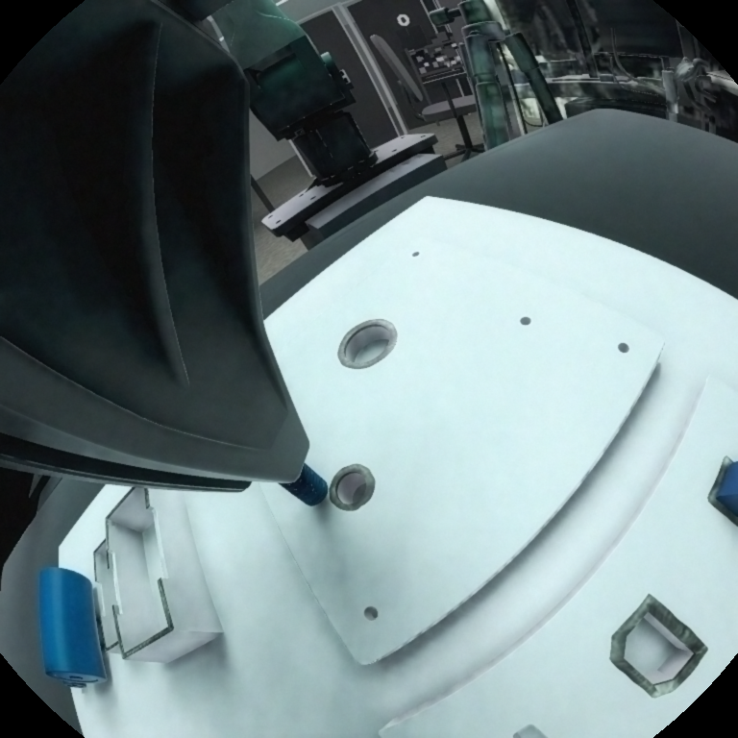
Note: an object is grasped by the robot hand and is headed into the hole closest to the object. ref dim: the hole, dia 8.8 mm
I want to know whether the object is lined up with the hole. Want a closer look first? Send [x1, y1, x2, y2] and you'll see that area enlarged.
[250, 420, 390, 560]
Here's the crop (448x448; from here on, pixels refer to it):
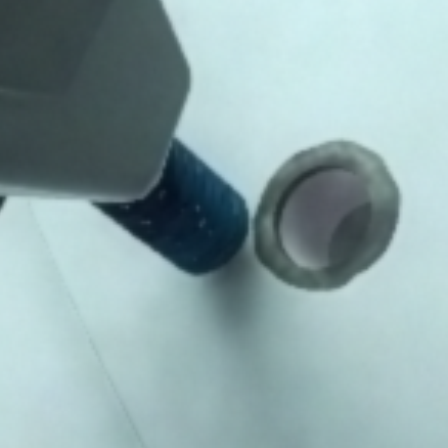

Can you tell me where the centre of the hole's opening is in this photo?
(321,216)

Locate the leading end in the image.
(210,232)

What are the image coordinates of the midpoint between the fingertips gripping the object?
(86,159)

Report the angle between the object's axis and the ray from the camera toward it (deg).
42°

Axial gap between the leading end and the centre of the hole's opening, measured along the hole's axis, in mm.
3.1 mm

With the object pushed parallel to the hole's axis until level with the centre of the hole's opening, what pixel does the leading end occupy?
(231,242)

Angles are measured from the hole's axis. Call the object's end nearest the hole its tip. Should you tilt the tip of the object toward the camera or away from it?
away

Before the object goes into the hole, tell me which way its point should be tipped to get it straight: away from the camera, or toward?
Away

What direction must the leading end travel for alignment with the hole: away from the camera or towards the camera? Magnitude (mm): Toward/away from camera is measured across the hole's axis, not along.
Towards, 6.5 mm

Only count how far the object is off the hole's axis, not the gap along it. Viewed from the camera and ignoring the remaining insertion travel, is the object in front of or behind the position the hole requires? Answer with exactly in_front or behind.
behind

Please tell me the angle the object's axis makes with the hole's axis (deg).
8°
